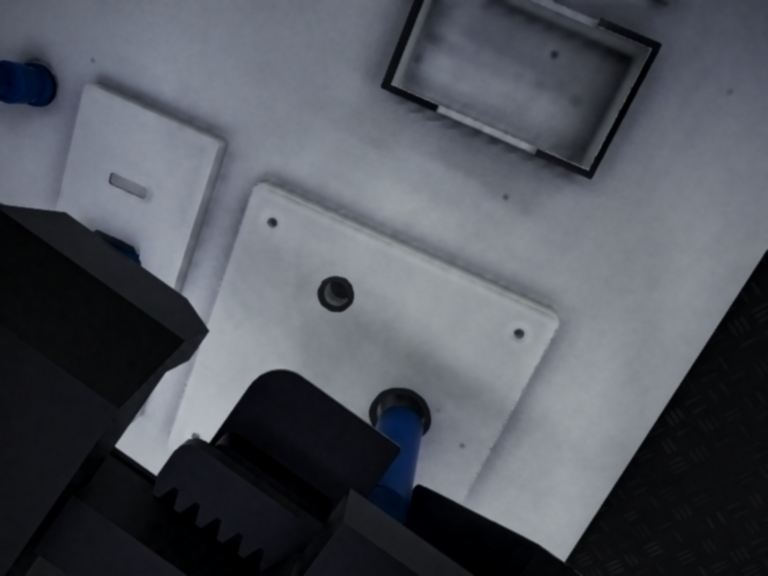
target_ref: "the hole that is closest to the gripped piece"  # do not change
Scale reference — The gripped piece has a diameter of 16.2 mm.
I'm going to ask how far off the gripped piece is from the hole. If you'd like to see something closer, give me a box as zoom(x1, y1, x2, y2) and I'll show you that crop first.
zoom(300, 360, 500, 560)
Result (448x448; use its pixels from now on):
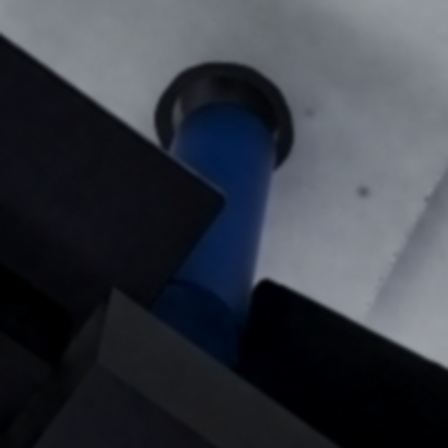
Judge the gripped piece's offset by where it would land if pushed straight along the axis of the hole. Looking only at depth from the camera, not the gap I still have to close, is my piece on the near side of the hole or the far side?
It's on the far side.
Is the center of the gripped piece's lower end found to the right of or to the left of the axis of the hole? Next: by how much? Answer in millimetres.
1 mm right
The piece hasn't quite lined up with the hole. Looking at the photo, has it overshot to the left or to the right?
It has overshot to the right.
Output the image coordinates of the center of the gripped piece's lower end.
(225, 148)
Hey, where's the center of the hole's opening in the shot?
(224, 125)
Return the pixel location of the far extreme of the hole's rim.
(211, 171)
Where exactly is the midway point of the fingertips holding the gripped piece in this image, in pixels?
(201, 269)
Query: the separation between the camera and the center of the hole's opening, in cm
21.4 cm
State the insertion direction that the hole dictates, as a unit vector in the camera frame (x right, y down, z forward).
[0.16, -0.26, 0.95]
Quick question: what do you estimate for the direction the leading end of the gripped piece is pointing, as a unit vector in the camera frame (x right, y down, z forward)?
[0.15, -0.25, 0.96]
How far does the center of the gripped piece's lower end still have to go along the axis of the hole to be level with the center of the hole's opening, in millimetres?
2 mm
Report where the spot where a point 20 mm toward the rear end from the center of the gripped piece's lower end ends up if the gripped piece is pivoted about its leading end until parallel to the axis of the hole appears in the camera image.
(206, 215)
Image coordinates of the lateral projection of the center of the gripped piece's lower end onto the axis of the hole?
(223, 130)
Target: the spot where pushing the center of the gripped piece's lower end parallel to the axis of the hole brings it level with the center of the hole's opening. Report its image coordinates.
(226, 142)
